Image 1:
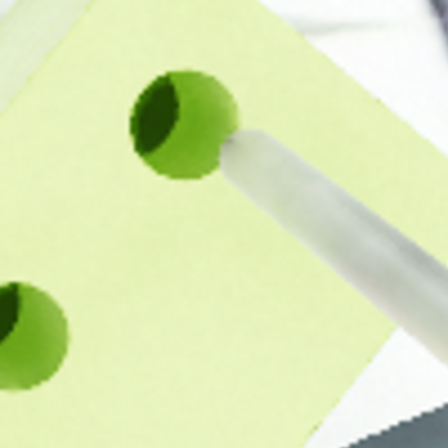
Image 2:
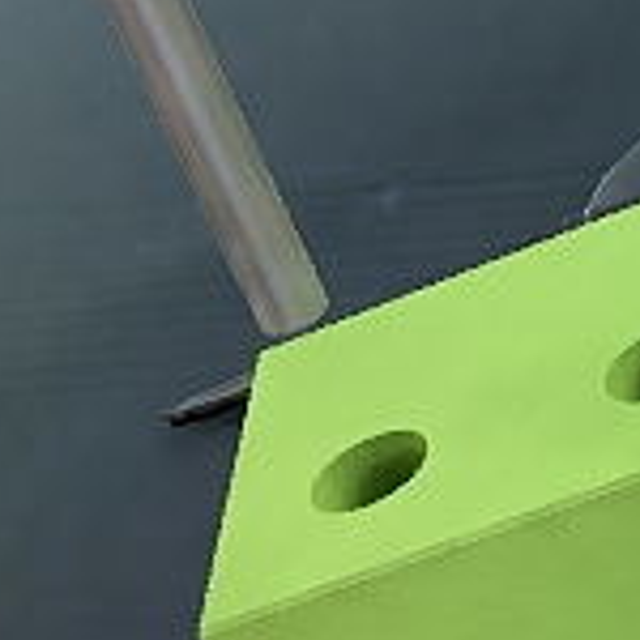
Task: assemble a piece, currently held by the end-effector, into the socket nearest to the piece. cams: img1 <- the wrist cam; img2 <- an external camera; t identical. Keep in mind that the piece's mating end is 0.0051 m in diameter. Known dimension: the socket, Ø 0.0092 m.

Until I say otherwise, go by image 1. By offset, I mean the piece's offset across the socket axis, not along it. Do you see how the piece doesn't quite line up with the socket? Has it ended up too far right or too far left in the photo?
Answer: It's ended up too far right.
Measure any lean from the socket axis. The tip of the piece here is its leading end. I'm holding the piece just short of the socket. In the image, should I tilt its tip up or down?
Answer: Down
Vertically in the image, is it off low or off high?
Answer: Low
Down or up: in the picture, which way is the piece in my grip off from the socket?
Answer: down
